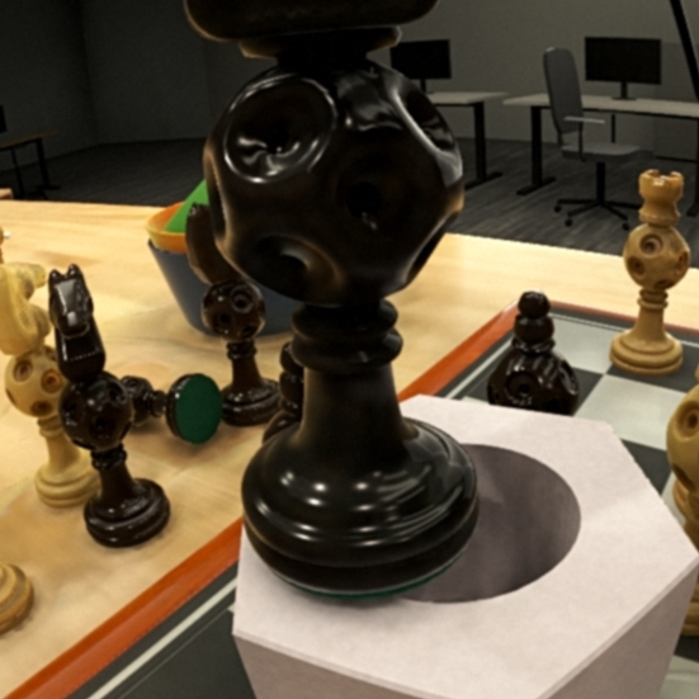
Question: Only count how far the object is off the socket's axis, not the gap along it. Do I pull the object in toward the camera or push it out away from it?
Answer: Push it out away from the camera, 2.4 mm.

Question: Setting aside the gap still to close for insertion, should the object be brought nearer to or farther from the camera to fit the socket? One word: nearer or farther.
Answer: farther

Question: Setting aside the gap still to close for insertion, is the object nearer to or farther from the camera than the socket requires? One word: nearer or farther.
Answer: nearer

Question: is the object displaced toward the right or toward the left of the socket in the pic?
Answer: toward the left
